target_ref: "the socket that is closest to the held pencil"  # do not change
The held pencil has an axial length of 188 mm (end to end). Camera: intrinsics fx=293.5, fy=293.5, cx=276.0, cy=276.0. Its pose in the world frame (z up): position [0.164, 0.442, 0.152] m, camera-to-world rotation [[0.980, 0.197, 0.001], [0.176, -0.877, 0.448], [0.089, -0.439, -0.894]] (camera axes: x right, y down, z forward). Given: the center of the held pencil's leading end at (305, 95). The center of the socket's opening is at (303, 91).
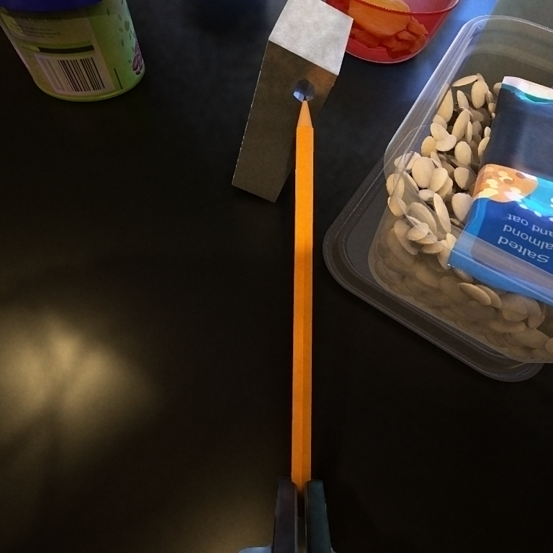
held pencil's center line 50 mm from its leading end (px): (303, 209)
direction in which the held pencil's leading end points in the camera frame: [0.02, -0.99, 0.10]
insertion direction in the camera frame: [0.24, -0.86, 0.45]
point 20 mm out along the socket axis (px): (293, 120)
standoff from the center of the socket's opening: 2.8 mm
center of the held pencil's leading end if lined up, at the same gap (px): (302, 94)
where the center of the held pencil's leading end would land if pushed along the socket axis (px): (306, 91)
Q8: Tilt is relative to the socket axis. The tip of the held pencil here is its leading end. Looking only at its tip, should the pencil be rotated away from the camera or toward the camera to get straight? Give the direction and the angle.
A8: Away from the camera, 18°
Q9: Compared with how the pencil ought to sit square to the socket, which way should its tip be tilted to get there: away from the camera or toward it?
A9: Away from the camera
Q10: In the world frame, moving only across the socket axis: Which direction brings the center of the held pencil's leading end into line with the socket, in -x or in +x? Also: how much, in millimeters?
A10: -x, 1.1 mm
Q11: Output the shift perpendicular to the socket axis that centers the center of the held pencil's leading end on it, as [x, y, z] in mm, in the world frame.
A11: [-1.1, 0.1, 0.1]
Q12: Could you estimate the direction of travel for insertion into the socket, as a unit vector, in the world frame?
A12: [0.07, 1.00, 0.00]
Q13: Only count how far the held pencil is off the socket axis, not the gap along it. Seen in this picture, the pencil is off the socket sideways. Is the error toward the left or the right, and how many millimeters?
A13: Toward the right, 1.1 mm
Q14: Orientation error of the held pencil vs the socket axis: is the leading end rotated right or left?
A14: left
